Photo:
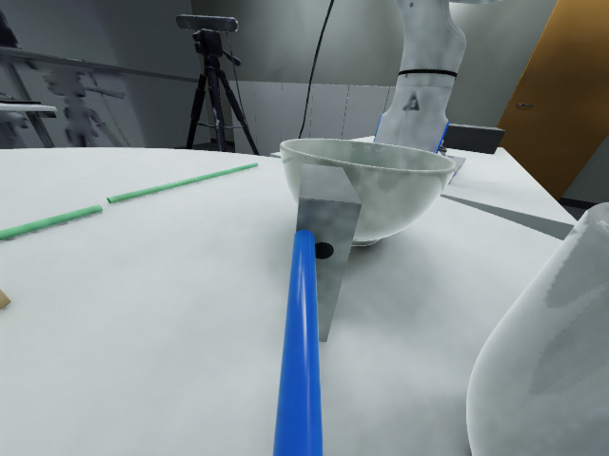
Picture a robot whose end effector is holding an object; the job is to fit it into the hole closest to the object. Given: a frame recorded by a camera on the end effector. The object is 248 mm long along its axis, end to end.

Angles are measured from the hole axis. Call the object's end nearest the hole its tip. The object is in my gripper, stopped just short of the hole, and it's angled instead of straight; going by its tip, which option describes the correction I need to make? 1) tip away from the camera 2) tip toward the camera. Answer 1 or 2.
1

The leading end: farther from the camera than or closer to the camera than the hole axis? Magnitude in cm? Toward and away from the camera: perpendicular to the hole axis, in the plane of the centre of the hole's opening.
0.91 cm closer

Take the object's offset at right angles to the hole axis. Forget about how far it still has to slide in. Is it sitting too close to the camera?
Yes

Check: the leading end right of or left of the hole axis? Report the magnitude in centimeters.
0.70 cm left

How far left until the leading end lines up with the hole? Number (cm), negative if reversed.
-0.70

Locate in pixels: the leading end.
(304, 237)

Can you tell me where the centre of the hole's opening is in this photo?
(322, 250)

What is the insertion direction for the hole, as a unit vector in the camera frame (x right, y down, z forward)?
[0.02, -0.50, 0.86]

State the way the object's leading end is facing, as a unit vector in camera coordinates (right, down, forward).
[0.02, -0.58, 0.82]

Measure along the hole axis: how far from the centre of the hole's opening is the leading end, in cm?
0.33 cm

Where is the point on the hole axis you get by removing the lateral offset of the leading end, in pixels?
(322, 255)

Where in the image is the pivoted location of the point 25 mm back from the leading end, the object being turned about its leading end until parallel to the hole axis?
(302, 286)

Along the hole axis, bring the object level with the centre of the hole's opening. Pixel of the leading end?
(304, 232)

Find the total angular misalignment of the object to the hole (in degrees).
4.8

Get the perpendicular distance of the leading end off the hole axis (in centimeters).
1.15
